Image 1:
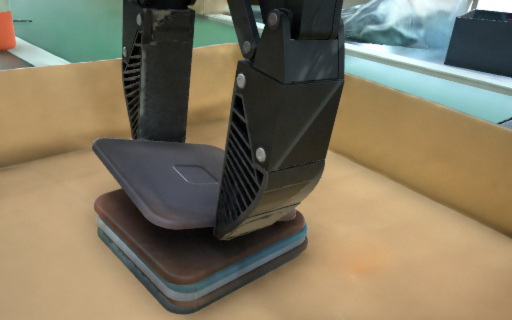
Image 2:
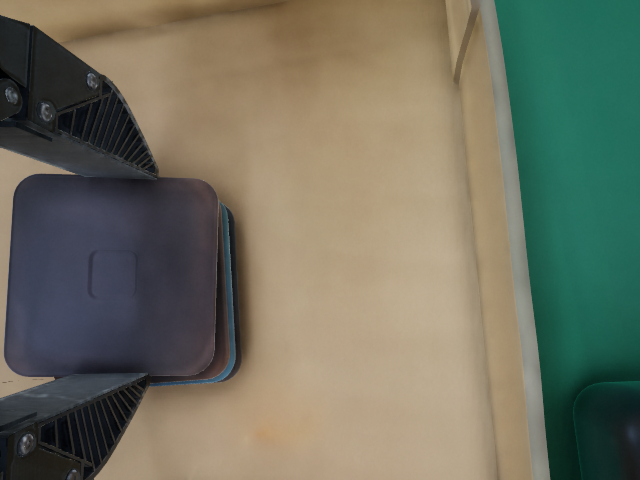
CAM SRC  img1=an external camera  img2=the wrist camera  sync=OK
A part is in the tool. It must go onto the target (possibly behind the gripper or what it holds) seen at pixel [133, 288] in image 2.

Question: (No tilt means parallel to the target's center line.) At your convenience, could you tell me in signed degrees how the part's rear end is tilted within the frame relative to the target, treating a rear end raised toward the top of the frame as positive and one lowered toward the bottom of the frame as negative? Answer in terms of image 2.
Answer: -2°
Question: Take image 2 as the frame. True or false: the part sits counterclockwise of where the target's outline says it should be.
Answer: False.
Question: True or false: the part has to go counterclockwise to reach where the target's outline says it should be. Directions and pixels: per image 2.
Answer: True.
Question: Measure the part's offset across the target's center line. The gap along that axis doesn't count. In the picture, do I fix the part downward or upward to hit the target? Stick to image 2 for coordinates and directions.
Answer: Fix it downward in the picture.
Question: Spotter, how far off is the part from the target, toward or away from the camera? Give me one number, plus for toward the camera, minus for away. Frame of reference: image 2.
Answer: -1.0 mm
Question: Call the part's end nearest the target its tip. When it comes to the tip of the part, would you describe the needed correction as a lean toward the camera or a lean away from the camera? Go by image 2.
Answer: Toward
